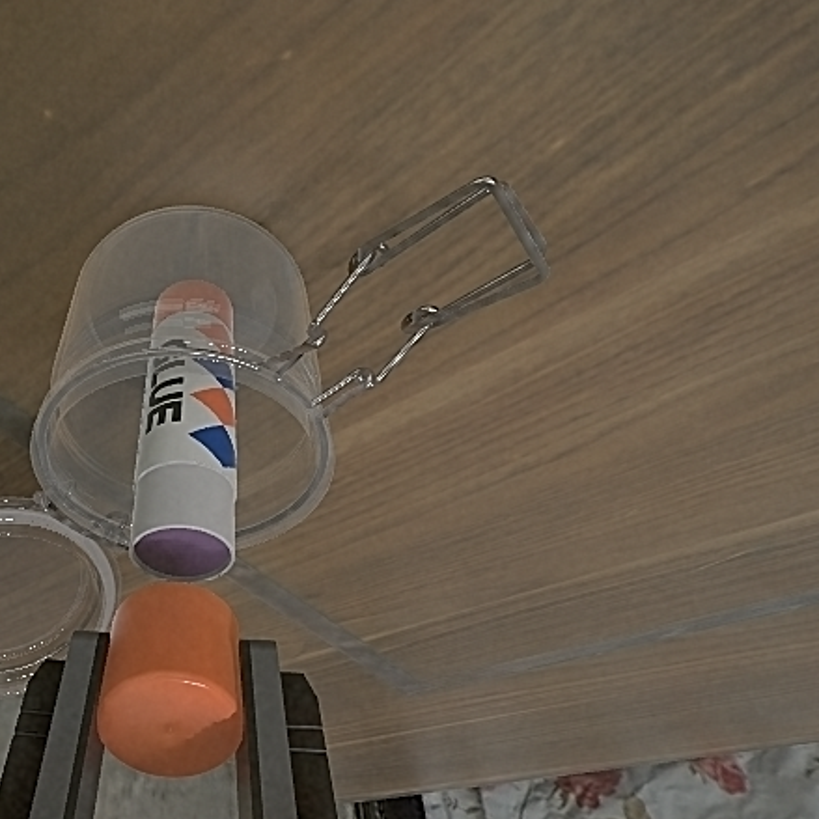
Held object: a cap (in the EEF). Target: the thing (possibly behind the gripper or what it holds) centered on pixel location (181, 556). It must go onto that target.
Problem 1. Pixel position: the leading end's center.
(175,632)
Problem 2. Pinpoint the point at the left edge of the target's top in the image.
(128,553)
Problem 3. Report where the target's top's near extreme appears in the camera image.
(183,525)
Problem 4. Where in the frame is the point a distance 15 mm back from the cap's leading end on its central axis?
(171,687)
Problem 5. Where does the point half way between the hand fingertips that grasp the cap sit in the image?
(171,690)
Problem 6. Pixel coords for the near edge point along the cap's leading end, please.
(177,581)
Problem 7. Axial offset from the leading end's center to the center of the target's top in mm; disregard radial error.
19 mm
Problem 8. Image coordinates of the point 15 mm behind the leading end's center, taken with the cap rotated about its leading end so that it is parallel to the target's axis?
(171,704)
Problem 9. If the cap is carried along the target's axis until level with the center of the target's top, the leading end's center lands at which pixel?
(179,556)
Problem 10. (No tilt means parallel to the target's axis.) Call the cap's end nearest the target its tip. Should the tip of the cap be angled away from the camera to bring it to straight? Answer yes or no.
no
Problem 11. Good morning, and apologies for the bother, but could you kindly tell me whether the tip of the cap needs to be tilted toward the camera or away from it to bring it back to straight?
Toward
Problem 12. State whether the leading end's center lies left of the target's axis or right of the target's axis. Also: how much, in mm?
1 mm left
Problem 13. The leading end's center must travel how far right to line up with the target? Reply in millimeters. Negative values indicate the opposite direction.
1
